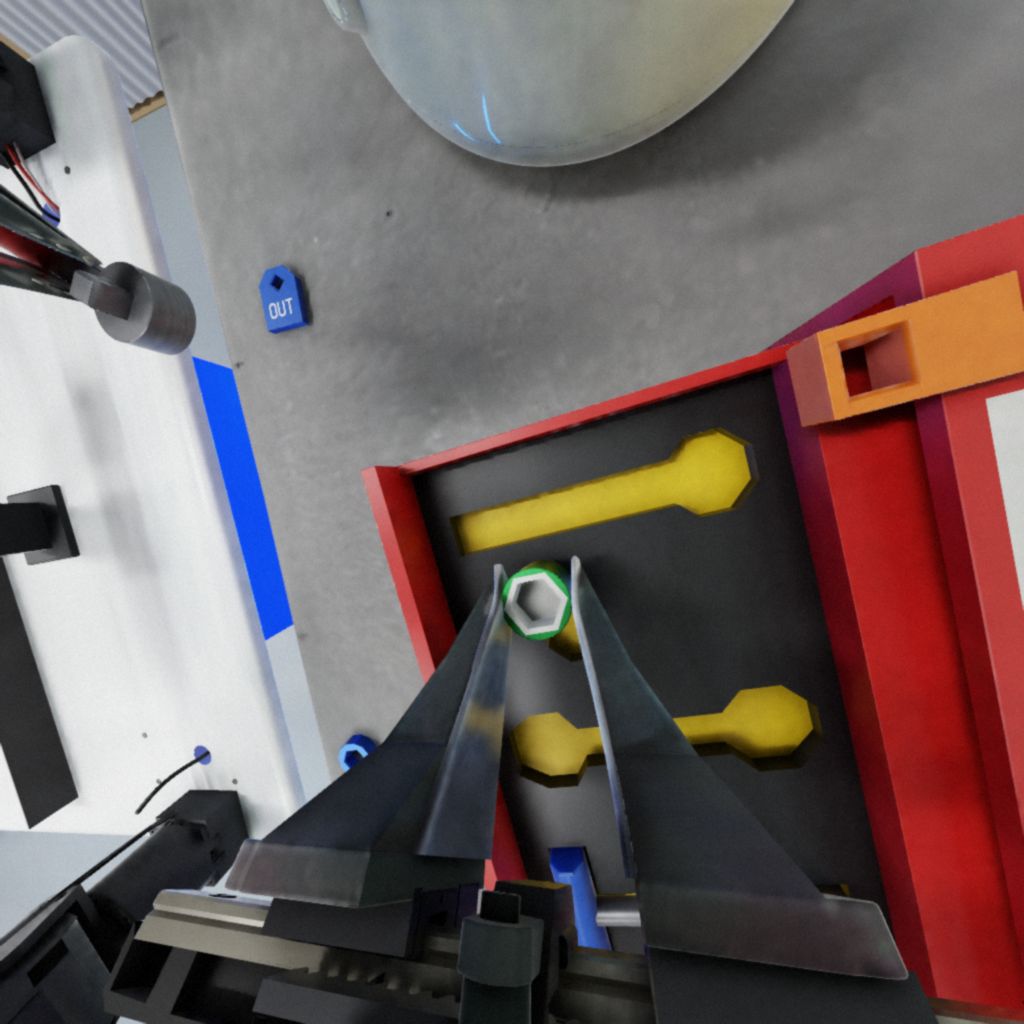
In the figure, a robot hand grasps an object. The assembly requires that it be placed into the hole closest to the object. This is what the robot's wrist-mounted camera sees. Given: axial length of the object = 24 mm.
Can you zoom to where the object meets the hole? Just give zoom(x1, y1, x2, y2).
zoom(450, 490, 690, 730)
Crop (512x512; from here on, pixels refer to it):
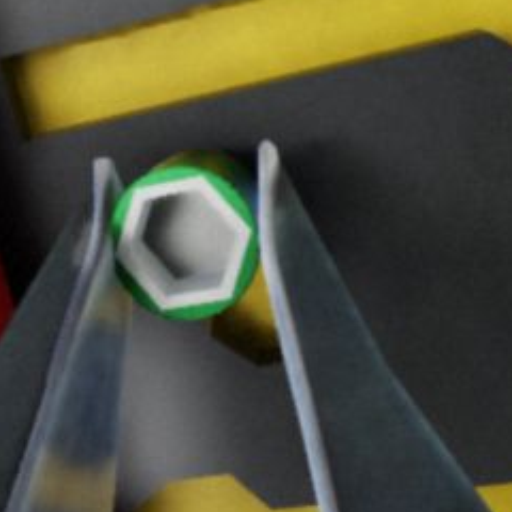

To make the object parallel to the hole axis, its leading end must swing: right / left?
left

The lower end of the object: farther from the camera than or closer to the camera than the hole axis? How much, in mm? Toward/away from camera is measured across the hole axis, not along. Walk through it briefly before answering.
Leading end at [202, 212], hole at [267, 299]
Gap along the axis ≈ 3.6 mm
Pushed straight in, it lands at [204, 205]
Its miss has a component of 81.7 px closer to the camera
Scale that way ≈ 5.32 px/mm
Offset = 81.7 / 5.32 = 15.4 mm
Answer: closer, 15.4 mm

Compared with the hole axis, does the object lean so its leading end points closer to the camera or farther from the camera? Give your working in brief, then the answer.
Leading end at [202, 212]
20 mm back along its center line: [186, 236]
If it were straight, that would be at [190, 257]
The difference has a component of 19.1 px closer to the camera
At about 6.45 px/mm, that's 19.1 / 6.45 = 3.0 mm
Its tail end leans asin(3.0 / 20) = 9° that way, so its leading end points farther from the camera
Answer: farther

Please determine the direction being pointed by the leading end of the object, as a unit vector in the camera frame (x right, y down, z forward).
[0.22, 0.04, 0.98]
